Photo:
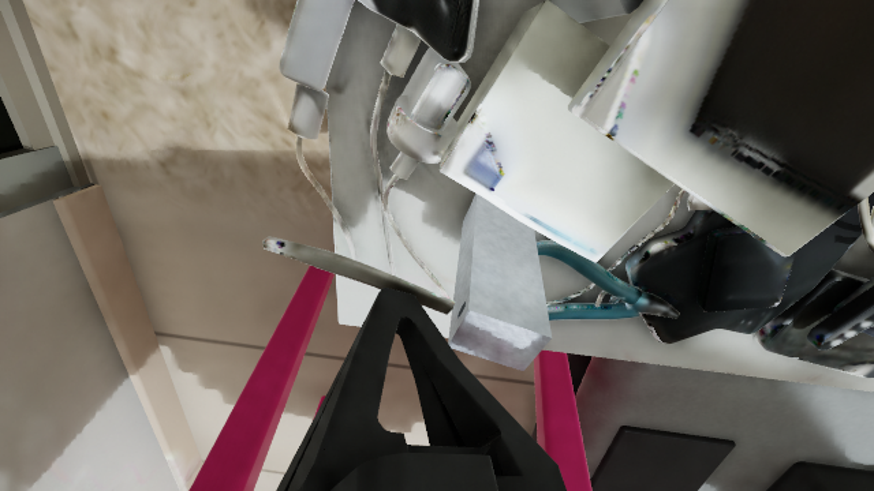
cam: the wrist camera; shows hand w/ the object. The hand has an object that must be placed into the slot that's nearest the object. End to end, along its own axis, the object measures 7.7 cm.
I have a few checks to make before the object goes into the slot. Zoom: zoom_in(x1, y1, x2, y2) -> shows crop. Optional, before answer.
zoom_in(360, 250, 500, 390)
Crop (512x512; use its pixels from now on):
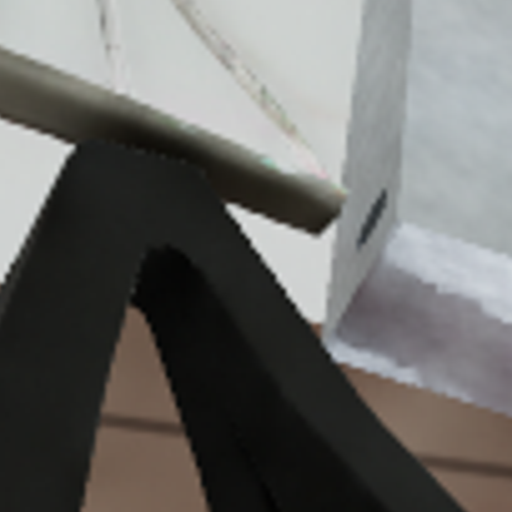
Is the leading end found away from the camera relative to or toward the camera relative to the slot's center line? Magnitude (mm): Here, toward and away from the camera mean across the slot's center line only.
Unclear from this view: somewhere between 3 mm toward and 8 mm away. I'd look again from closer, or from another side.
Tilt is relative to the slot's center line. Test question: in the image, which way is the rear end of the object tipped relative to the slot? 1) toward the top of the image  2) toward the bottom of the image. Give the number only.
1
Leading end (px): (339, 215)
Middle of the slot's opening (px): (372, 219)
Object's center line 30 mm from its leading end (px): (82, 123)
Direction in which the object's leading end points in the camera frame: [0.92, 0.36, 0.17]
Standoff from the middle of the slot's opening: 4 mm
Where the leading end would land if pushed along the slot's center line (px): (373, 226)
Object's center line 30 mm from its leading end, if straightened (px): (79, 130)
